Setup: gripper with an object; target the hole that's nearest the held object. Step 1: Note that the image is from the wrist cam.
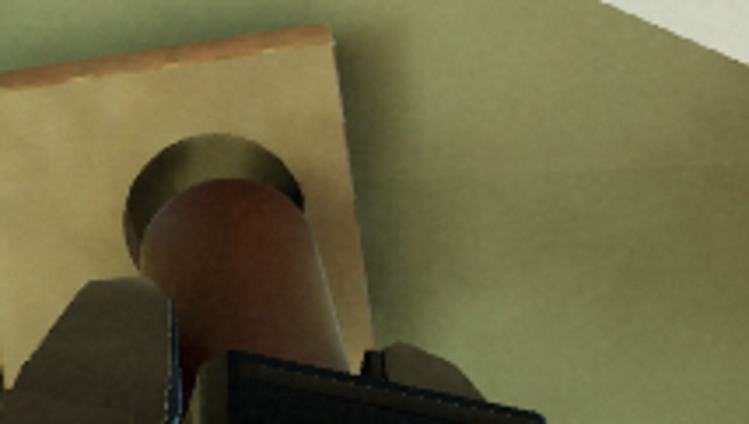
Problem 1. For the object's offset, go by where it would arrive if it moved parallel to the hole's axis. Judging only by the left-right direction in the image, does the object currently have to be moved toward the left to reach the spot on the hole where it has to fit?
Yes

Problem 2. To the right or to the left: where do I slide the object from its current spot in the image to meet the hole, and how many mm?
To the left, 2 mm

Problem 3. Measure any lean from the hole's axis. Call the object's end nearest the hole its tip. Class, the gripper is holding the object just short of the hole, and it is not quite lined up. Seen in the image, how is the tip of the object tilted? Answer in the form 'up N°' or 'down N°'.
up 5°

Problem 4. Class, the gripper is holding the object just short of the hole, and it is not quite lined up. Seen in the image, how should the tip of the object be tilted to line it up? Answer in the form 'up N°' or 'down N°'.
down 5°

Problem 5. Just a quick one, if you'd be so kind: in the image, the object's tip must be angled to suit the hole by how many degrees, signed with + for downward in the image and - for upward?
+5°

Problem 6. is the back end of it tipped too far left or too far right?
right

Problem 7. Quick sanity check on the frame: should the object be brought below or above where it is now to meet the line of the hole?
Above

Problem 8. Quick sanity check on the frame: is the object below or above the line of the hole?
Below
